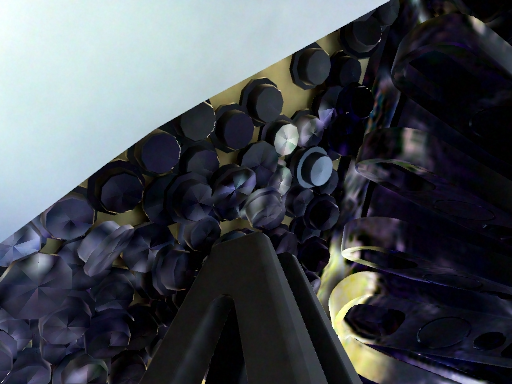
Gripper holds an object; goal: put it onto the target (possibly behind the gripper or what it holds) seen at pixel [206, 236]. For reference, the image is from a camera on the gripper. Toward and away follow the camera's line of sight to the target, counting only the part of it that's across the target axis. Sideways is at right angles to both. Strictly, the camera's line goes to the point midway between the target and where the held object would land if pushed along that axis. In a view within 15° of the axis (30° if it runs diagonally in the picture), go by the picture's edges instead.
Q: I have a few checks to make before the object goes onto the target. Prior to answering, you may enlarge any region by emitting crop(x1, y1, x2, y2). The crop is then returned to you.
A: crop(170, 190, 270, 290)
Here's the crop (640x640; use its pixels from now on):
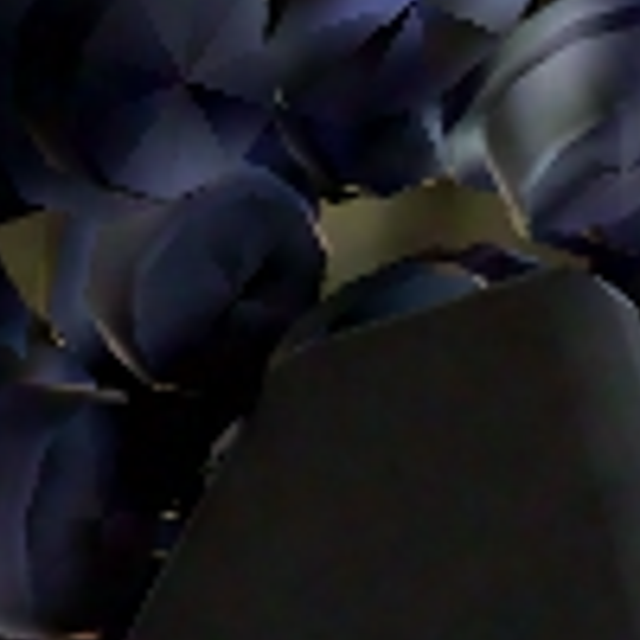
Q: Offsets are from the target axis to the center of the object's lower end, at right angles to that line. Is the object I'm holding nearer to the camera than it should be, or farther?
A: It's farther than it should be.
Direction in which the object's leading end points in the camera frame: [-0.58, -0.37, 0.73]
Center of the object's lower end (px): (380, 407)
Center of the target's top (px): (235, 297)
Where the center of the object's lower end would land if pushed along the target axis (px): (290, 332)
